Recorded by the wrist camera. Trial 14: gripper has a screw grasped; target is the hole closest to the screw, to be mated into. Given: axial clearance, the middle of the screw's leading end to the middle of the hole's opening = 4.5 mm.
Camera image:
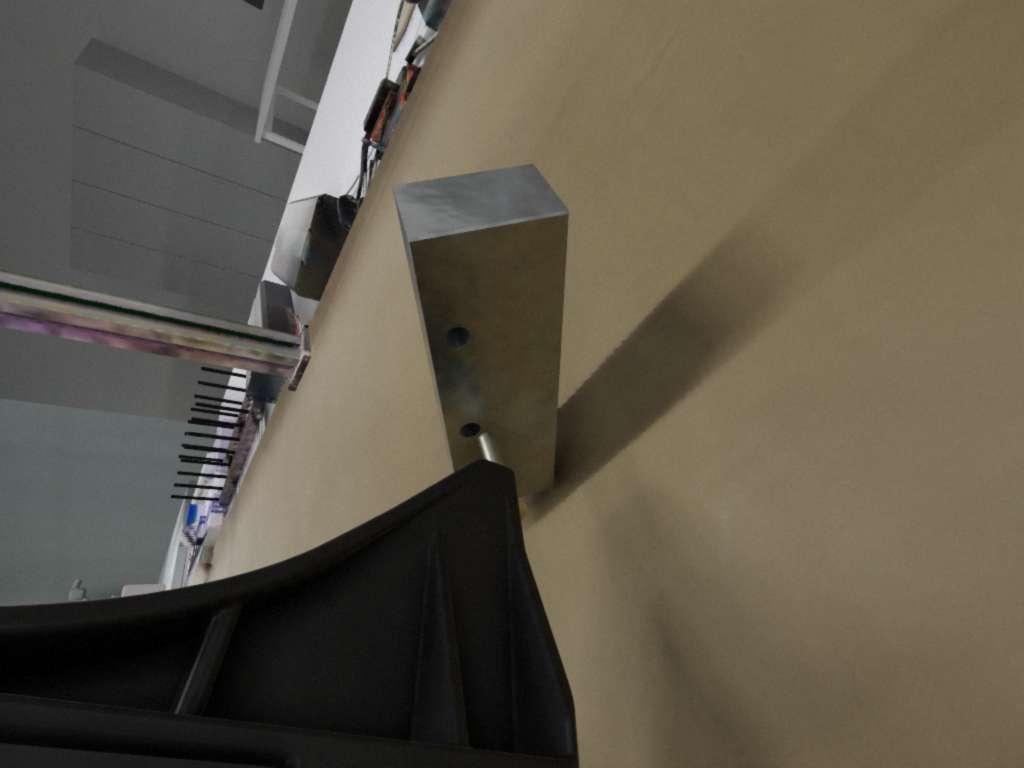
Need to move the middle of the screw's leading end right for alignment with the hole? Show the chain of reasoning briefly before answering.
Leading end at (484, 435), hole at (470, 430)
Gap along the axis ≈ 4.5 mm
Pushed straight in, it lands at (481, 425)
Its miss has a component of 12.5 px right
Scale that way ≈ 3.12 px/mm
Offset = 12.5 / 3.12 = 4.0 mm
Answer: no
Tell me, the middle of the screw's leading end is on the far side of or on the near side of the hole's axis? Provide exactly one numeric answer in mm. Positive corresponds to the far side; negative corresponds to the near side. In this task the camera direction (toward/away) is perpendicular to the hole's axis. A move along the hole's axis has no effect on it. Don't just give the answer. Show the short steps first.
Leading end at (484, 435), hole at (470, 430)
Gap along the axis ≈ 4.5 mm
Pushed straight in, it lands at (481, 425)
Its miss has a component of 1.2 px to the near side
Scale that way ≈ 1.93 px/mm
Offset = 1.2 / 1.93 = 0.6 mm
Answer: -0.6
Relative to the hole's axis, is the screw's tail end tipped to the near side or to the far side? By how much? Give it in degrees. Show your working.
If it were straight, the screw would be seen about 53° from end-on
It's seen about 63° from end-on
Its tail end leans 63 - 53 = 10° to the far side, so its leading end points to the near side
Answer: far side, 10°
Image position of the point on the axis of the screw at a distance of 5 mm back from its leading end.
(489, 449)
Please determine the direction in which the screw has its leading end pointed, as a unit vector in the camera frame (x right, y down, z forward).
[-0.32, -0.79, 0.52]
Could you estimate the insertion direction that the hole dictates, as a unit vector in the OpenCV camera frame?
[-0.28, -0.69, 0.66]
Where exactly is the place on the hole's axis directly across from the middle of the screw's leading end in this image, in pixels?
(473, 440)
